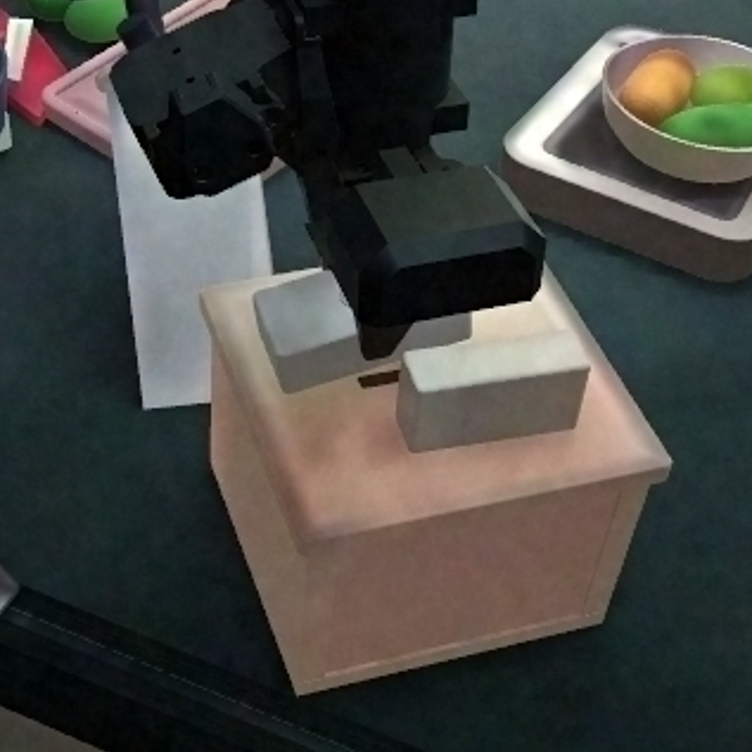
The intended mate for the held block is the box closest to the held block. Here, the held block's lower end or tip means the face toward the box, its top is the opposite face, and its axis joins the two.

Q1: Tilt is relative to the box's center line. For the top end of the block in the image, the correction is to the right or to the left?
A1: right
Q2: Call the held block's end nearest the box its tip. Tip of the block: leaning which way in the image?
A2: Right
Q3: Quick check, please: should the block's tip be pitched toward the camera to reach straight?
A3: Yes
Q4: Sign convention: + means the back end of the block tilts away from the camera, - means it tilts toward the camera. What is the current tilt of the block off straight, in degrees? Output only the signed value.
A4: -5
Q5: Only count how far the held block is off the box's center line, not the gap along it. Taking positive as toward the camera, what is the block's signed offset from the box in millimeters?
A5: +7 mm
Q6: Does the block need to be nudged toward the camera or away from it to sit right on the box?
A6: Away from it
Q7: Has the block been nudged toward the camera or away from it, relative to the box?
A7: Toward it
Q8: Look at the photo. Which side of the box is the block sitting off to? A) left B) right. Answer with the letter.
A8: A
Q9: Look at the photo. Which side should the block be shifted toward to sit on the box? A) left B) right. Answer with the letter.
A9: B
